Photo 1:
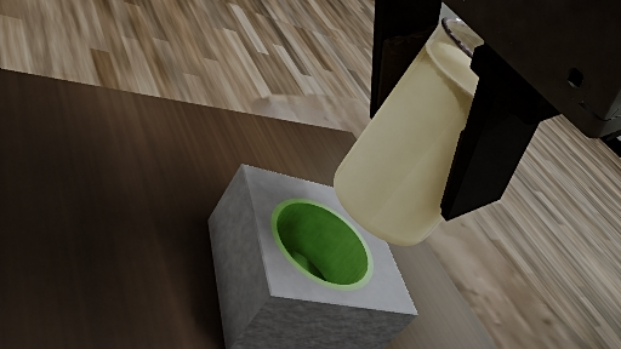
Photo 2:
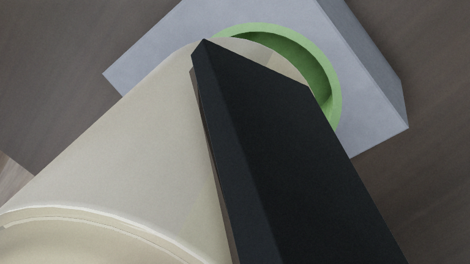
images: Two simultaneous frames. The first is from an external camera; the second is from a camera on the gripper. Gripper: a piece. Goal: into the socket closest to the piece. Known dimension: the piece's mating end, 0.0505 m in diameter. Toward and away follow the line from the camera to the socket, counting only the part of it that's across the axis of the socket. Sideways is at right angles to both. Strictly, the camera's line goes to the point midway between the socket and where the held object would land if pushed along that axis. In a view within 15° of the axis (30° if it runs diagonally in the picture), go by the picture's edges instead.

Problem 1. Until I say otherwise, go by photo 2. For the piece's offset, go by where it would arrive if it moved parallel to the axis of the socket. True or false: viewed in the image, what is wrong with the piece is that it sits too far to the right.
False
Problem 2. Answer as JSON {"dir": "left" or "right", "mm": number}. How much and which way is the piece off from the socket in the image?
{"dir": "left", "mm": 4.9}
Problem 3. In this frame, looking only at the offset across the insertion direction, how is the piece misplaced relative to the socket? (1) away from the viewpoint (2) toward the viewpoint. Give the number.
2
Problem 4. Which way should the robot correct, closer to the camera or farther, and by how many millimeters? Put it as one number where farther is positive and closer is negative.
+8.4 mm
